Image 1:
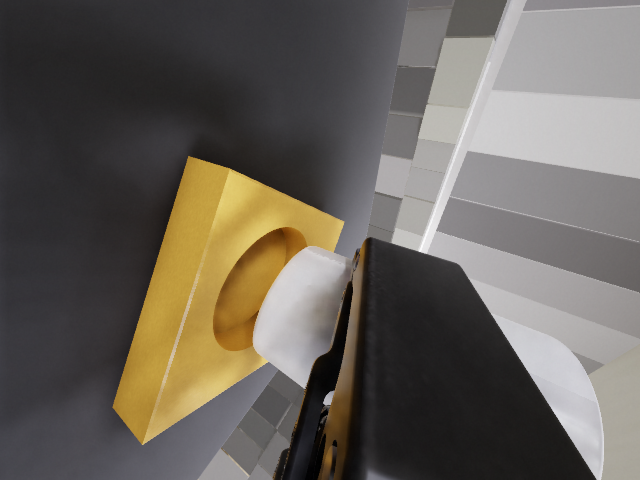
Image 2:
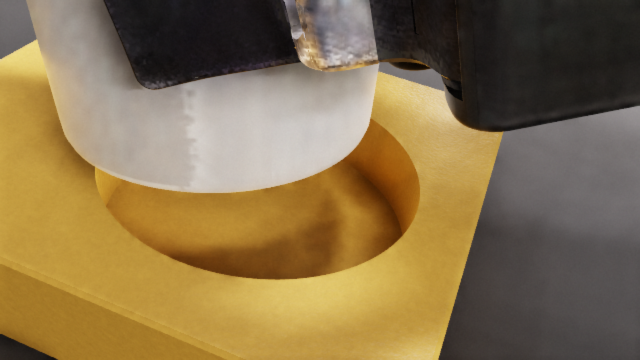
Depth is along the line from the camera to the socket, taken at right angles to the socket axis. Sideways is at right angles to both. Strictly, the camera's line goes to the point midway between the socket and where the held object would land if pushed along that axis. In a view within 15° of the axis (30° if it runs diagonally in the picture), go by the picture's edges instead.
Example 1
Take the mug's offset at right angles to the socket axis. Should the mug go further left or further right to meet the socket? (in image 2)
right
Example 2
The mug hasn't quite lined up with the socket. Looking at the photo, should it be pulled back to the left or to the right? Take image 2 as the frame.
It should be pulled back to the right.
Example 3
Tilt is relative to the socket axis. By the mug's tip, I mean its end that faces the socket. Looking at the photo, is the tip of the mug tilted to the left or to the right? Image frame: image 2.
To the right.
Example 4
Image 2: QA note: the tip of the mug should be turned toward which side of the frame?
Left
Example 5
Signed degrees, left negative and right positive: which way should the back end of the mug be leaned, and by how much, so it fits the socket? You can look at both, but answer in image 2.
+5°
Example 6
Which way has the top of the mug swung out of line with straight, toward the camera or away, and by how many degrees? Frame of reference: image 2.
Away from the camera, 5°
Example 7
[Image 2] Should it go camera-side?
Yes.
